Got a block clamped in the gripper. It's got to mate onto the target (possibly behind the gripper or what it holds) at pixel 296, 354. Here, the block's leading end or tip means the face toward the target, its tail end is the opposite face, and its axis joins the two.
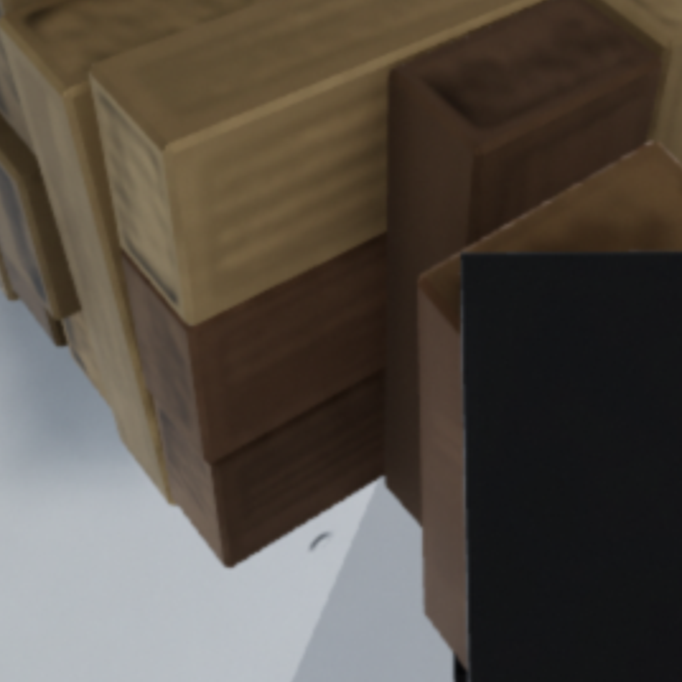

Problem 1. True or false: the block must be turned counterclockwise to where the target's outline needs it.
False

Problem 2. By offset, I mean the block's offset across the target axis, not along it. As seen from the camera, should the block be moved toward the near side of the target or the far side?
far

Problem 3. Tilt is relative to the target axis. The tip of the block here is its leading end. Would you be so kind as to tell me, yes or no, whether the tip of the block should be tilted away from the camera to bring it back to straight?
Yes

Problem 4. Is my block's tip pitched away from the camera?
No.

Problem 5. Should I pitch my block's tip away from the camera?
Yes.

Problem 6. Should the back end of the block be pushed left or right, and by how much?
Right, 4°

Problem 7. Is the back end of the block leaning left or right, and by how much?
Left, 4°

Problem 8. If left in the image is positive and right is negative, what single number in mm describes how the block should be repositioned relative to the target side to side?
+11.2 mm

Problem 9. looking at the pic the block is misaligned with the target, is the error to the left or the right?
to the right

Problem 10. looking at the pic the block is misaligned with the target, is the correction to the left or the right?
to the left
